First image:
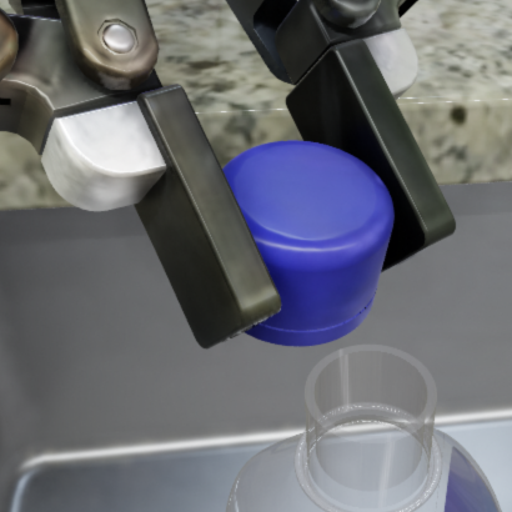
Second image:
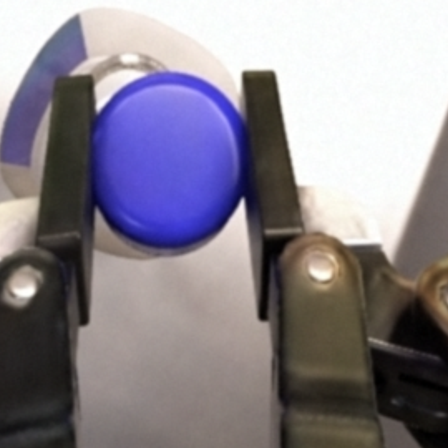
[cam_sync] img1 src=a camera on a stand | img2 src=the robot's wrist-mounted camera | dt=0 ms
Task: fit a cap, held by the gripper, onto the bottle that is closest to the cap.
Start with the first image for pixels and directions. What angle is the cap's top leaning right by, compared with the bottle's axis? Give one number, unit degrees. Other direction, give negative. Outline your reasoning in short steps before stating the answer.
Leading end at [292, 283]
20 mm back along its center line: [304, 199]
If it were straight, that would be at [289, 191]
The difference has a component of 15.7 px right
At about 6.12 px/mm, that's 15.7 / 6.12 = 2.6 mm
Its top leans asin(2.6 / 20) = 7° that way, so its leading end points left
Final answer: 7
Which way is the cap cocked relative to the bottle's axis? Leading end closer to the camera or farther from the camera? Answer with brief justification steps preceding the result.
Leading end at [292, 283]
20 mm back along its center line: [304, 199]
If it were straight, that would be at [289, 191]
The difference has a component of 6.6 px closer to the camera
At about 3.55 px/mm, that's 6.6 / 3.55 = 1.9 mm
Its top leans asin(1.9 / 20) = 5° that way, so its leading end points farther from the camera
Final answer: farther
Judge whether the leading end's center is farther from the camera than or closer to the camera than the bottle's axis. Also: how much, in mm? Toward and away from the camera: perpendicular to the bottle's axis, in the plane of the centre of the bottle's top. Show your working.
Leading end at [292, 283], bottle at [371, 391]
Gap along the axis ≈ 21.2 mm
Pushed straight on, it lands at [295, 364]
Its miss has a component of 26.4 px farther from the camera
Scale that way ≈ 3.82 px/mm
Offset = 26.4 / 3.82 = 6.9 mm
Final answer: farther, 6.9 mm
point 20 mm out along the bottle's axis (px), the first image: [374, 314]
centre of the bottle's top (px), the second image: [129, 108]
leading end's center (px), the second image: [167, 173]
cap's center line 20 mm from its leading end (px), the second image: [168, 154]
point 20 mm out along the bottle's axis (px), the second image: [130, 100]
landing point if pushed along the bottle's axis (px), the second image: [162, 174]
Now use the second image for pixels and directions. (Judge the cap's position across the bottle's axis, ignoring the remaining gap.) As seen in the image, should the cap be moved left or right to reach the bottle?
Left
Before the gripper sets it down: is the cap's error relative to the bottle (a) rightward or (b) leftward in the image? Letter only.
a
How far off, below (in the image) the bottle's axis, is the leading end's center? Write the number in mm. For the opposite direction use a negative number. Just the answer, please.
14.1
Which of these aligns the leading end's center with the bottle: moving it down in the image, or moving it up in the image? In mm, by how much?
up, 14.1 mm
